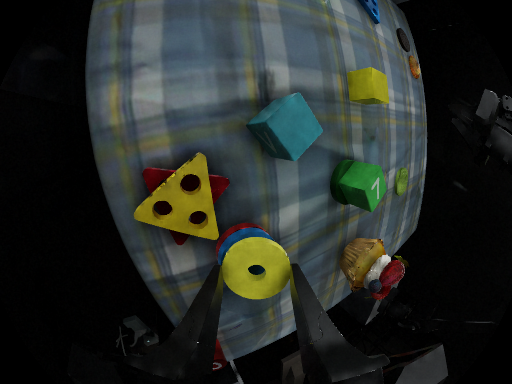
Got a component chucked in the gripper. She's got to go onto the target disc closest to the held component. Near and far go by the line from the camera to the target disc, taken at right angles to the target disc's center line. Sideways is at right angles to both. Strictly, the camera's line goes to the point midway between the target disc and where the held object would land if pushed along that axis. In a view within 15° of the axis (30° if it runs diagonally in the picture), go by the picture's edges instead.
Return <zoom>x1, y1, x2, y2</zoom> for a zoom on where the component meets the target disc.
<zoom>170, 200, 290, 320</zoom>
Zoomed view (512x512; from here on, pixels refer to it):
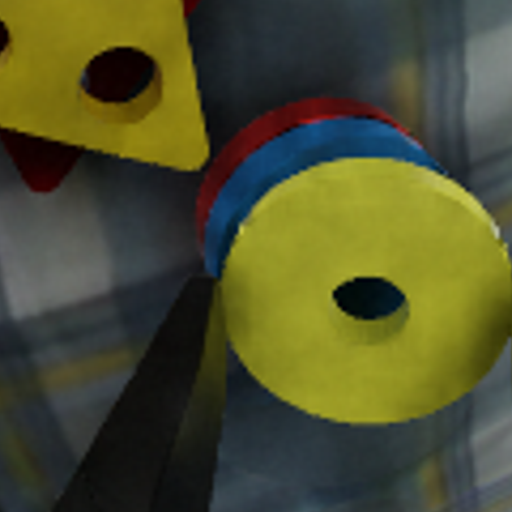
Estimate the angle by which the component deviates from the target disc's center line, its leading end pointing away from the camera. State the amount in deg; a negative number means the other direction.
+21
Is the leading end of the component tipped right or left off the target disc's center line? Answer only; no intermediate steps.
Right
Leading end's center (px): (369, 286)
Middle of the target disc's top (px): (343, 253)
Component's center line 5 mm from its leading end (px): (368, 302)
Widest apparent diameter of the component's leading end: 281 px
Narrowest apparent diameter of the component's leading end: 240 px
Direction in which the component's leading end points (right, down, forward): [0.03, -0.11, 0.99]
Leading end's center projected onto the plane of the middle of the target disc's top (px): (342, 250)
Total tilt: 27 deg
